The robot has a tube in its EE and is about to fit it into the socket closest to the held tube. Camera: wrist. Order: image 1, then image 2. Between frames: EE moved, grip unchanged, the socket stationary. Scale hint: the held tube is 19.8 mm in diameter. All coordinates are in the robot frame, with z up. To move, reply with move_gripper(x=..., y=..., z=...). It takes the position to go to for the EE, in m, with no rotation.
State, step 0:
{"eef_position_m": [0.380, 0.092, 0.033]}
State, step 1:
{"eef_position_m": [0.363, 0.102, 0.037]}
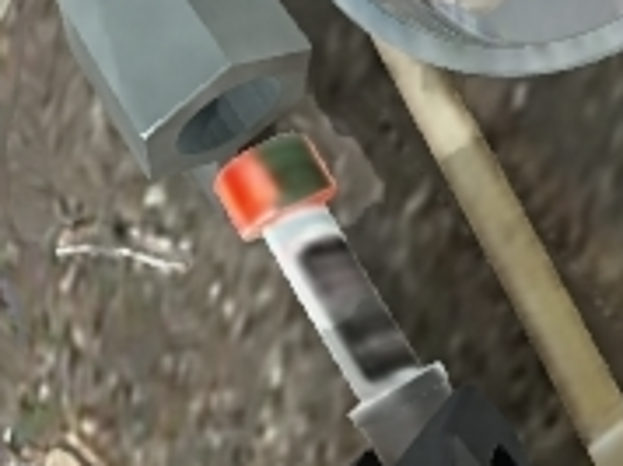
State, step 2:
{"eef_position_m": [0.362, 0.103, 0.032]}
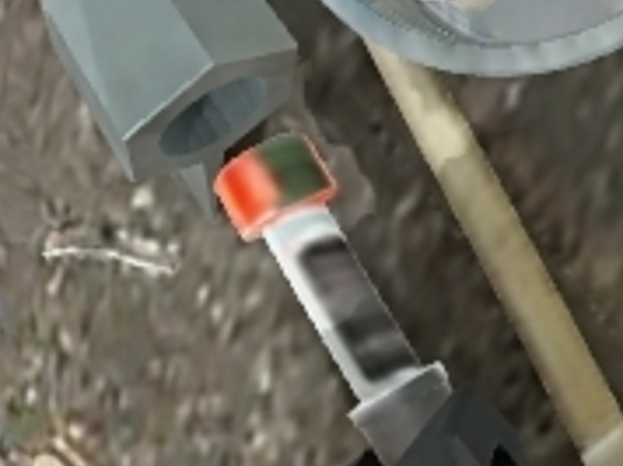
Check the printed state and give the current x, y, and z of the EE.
[0.362, 0.103, 0.032]
